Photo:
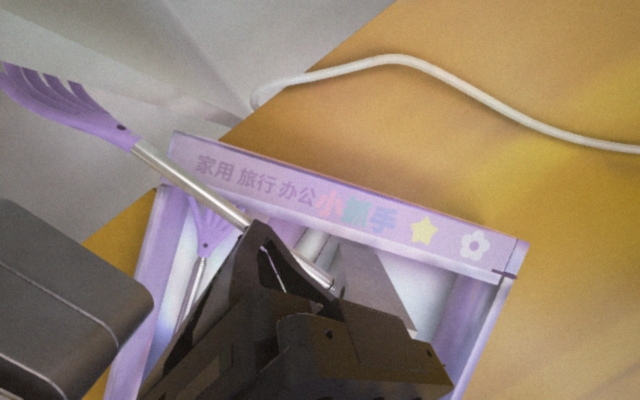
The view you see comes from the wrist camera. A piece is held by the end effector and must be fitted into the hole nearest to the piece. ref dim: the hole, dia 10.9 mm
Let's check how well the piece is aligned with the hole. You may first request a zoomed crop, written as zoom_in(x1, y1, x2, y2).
zoom_in(250, 230, 350, 330)
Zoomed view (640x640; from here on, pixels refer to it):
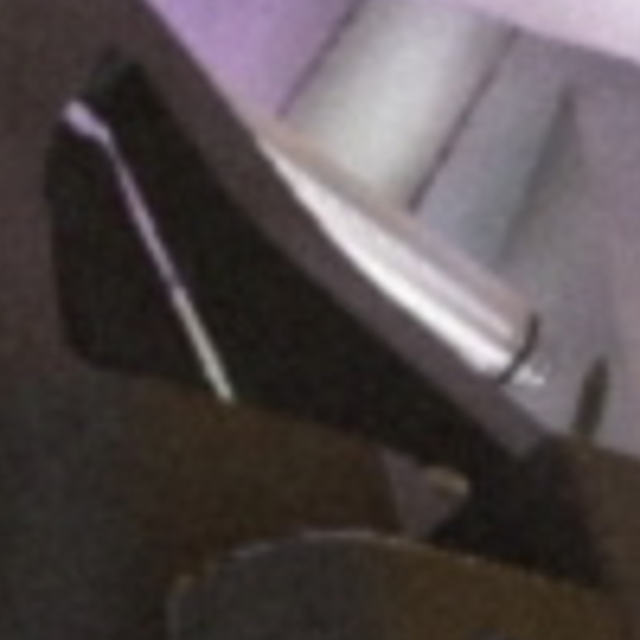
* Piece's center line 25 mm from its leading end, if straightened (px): (311, 297)
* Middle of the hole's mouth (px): (589, 410)
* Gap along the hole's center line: 0.53 cm
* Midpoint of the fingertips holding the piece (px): (26, 29)
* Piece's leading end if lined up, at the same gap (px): (540, 394)
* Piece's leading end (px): (545, 373)

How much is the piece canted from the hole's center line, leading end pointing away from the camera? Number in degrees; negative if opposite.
15

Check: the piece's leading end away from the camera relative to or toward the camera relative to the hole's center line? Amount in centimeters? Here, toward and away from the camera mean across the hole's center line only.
Unclear from this view: somewhere between 0.60 cm toward and 0.50 cm away. I'd look again from closer, or from another side.
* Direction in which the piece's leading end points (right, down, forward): [0.76, 0.60, 0.23]
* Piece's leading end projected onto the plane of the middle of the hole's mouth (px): (594, 389)
